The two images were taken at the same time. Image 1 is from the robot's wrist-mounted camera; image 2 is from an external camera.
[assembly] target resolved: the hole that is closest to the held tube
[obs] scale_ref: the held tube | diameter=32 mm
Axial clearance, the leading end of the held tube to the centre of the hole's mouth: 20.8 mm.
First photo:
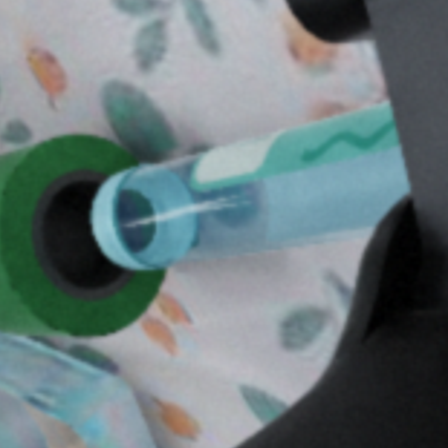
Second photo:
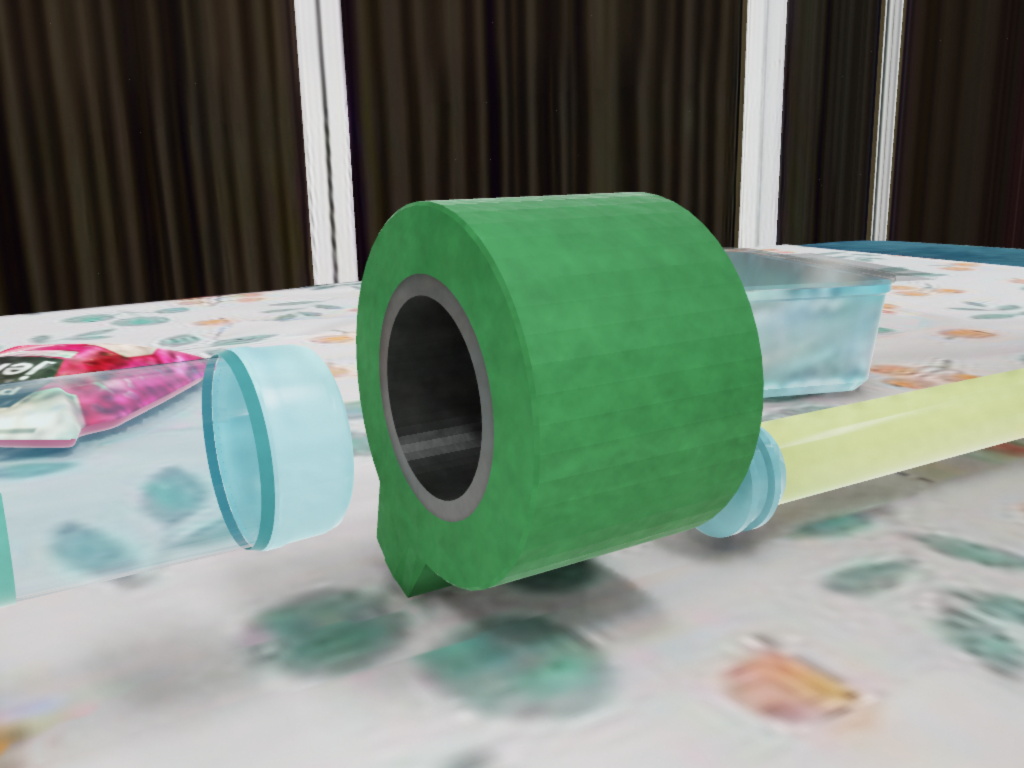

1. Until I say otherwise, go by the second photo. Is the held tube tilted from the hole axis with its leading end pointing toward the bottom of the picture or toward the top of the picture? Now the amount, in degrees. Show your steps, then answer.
Leading end at [320, 436]
30 mm back along its center line: [125, 471]
If it were straight, that would be at [124, 470]
The difference has a component of 0.4 px toward the bottom of the picture
At about 6.84 px/mm, that's 0.4 / 6.84 = 0.1 mm
Its rear end leans asin(0.1 / 30) = 0° that way
Answer: 0°
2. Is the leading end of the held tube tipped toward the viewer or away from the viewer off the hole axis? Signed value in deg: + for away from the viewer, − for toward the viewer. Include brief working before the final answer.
If it were straight, the held tube would be seen about 72° from end-on
It's seen about 71° from end-on
Its rear end leans 72 - 71 = 1° toward the viewer, so its leading end points away from the viewer
Answer: +1
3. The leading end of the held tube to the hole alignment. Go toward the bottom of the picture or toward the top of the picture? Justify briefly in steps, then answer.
Leading end at [320, 436], hole at [430, 398]
Gap along the axis ≈ 20.8 mm
Pushed straight in, it lands at [433, 416]
Its miss has a component of 18.0 px toward the bottom of the picture
Scale that way ≈ 5.73 px/mm
Offset = 18.0 / 5.73 = 3.1 mm
Answer: up
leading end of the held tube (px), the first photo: [130, 221]
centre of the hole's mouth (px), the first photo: [89, 234]
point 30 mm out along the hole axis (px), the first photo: [144, 226]
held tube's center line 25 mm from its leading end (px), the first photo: [180, 211]
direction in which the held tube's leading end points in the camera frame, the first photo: [-0.66, 0.24, 0.72]
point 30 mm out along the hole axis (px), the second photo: [260, 426]
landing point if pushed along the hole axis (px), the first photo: [93, 226]
